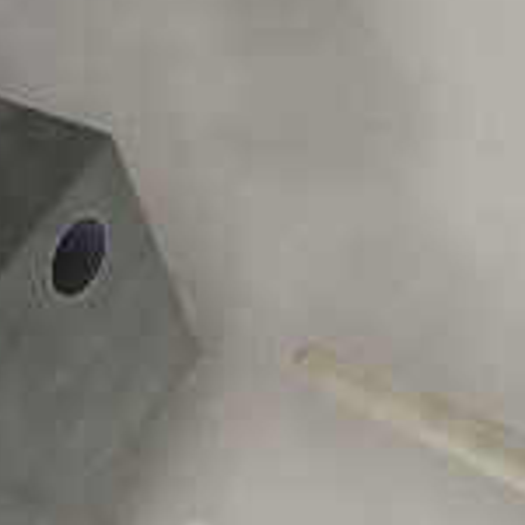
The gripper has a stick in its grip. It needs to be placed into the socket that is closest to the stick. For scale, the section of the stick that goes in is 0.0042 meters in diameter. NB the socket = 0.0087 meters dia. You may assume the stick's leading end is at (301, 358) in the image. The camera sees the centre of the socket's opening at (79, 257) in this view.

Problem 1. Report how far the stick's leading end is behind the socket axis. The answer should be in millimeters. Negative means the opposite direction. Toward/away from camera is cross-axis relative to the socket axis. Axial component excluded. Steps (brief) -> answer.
Leading end at (301, 358), socket at (79, 257)
Gap along the axis ≈ 23.6 mm
Pushed straight in, it lands at (112, 278)
Its miss has a component of 38.9 px away from the viewer
Scale that way ≈ 5.19 px/mm
Offset = 38.9 / 5.19 = 7.5 mm
Final answer: 7.5
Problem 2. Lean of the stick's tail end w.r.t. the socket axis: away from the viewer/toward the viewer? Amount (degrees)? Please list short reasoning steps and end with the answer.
Leading end at (301, 358)
10 mm back along its center line: (390, 400)
If it were straight, that would be at (396, 397)
The difference has a component of 3.9 px toward the viewer
At about 3.03 px/mm, that's 3.9 / 3.03 = 1.3 mm
Its tail end leans asin(1.3 / 10) = 7° that way, so its leading end points away from the viewer
Final answer: 7° toward
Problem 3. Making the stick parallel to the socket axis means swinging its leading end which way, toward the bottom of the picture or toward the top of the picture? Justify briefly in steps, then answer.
Leading end at (301, 358)
10 mm back along its center line: (390, 400)
If it were straight, that would be at (396, 397)
The difference has a component of 4.2 px toward the bottom of the picture
At about 10.92 px/mm, that's 4.2 / 10.92 = 0.4 mm
Its tail end leans asin(0.4 / 10) = 2° that way, so its leading end points toward the top of the picture
Final answer: down
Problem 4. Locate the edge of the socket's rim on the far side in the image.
(101, 266)
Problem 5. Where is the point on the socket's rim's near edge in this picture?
(56, 247)
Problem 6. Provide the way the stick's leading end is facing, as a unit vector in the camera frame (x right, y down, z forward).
[-0.73, -0.30, 0.61]
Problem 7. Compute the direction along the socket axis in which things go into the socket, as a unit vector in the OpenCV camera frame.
[-0.81, -0.30, 0.51]
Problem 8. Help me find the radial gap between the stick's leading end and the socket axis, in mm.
7.5
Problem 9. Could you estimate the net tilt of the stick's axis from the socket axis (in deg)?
8
